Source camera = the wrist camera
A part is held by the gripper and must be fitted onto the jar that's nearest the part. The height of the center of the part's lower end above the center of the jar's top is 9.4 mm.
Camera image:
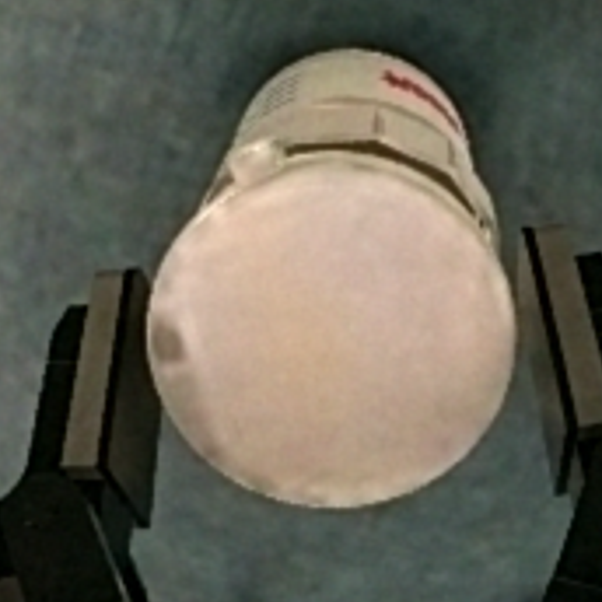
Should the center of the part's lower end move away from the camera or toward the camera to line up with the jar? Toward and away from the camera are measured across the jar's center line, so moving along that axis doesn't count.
Toward

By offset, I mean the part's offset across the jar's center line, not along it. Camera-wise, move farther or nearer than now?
Nearer

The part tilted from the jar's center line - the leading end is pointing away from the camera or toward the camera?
Away
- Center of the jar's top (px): (342, 274)
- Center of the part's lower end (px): (334, 319)
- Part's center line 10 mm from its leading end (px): (330, 339)
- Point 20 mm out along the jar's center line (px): (337, 347)
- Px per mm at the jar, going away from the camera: 5.2
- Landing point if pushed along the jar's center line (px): (336, 286)
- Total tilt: 18°
